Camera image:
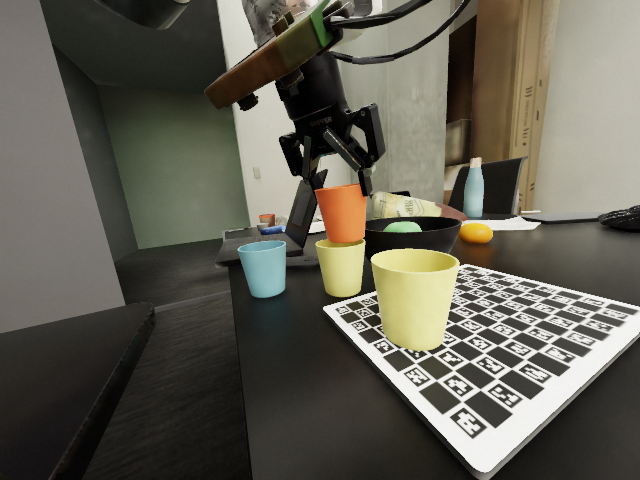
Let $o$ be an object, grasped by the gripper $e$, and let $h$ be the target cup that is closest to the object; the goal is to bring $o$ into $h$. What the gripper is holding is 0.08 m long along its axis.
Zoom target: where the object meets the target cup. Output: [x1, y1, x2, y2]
[270, 170, 390, 290]
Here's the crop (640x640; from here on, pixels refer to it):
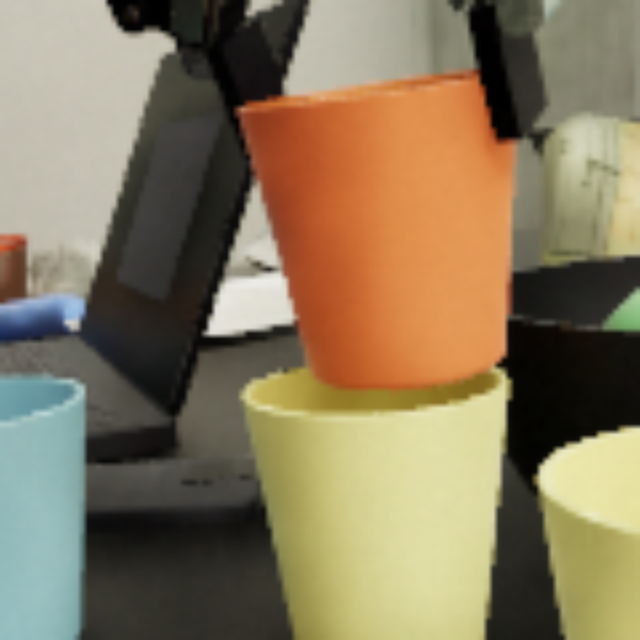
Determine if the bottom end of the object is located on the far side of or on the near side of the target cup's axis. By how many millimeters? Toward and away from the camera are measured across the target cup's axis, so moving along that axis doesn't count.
Unclear from this view: probably between 2 mm to the near side and 28 mm to the far side. A closer look or another angle would help.
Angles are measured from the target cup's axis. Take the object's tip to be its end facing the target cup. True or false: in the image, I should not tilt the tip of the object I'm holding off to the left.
False
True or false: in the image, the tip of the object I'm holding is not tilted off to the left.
True
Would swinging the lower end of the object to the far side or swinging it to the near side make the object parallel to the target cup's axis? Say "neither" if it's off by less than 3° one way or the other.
Near side
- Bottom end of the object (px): [407, 363]
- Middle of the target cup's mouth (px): [373, 383]
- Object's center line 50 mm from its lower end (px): [387, 196]
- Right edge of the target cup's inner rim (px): [500, 376]
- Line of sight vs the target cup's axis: 78°
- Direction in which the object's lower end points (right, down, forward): [0.14, 0.95, 0.26]
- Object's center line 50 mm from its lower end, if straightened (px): [397, 193]
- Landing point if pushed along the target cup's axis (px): [407, 378]
